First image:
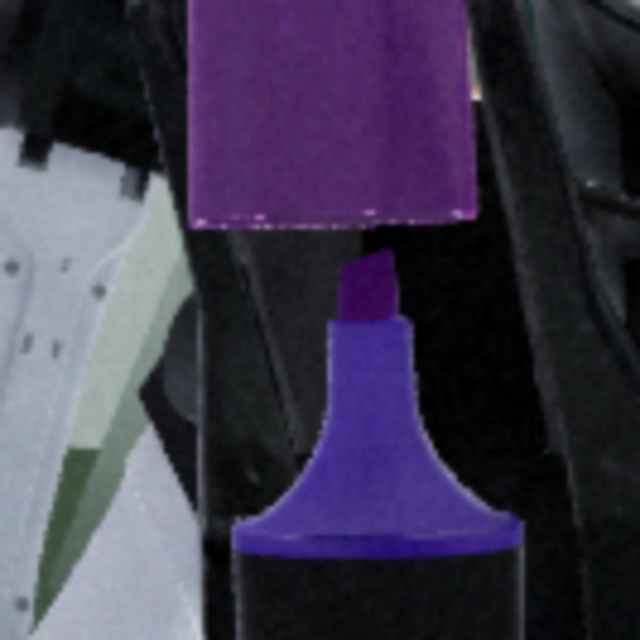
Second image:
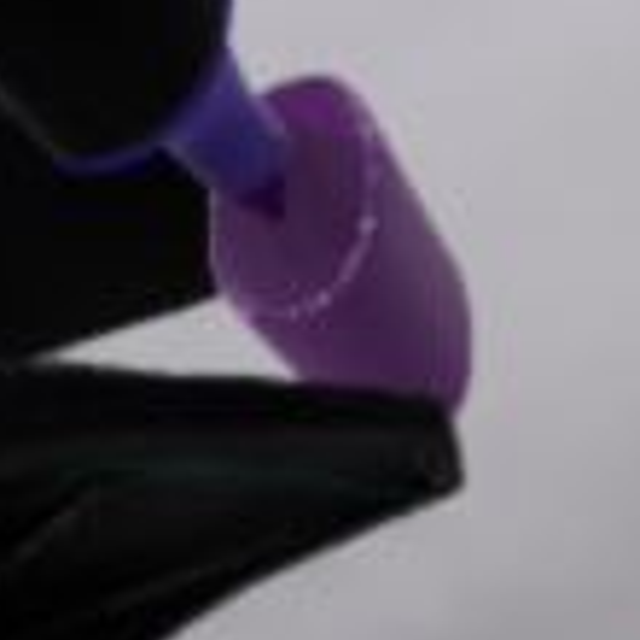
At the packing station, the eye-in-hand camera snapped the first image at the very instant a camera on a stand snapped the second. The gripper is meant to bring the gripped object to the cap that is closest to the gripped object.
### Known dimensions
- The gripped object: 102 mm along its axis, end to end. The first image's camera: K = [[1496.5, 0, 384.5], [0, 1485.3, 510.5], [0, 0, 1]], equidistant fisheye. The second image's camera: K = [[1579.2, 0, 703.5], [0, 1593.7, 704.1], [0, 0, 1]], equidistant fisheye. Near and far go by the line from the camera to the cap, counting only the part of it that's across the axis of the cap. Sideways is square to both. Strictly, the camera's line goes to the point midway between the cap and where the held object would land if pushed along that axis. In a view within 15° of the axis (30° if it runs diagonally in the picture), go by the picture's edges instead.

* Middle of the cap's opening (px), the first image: (333, 220)
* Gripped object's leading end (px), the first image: (367, 249)
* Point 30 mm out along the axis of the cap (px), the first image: (343, 537)
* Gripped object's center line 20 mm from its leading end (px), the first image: (375, 460)
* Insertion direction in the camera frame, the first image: [-0.03, -0.99, -0.12]
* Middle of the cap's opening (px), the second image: (290, 190)
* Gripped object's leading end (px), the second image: (279, 201)
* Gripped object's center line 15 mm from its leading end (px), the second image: (200, 104)
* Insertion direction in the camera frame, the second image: [0.17, 0.27, 0.95]
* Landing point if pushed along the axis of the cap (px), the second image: (292, 218)
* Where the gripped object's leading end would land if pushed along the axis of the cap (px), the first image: (366, 218)

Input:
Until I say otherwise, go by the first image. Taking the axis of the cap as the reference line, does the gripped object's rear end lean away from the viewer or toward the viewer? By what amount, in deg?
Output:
2° away

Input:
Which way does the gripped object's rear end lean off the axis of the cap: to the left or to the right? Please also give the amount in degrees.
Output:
0°

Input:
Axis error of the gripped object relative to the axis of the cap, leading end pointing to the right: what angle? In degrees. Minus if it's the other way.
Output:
0
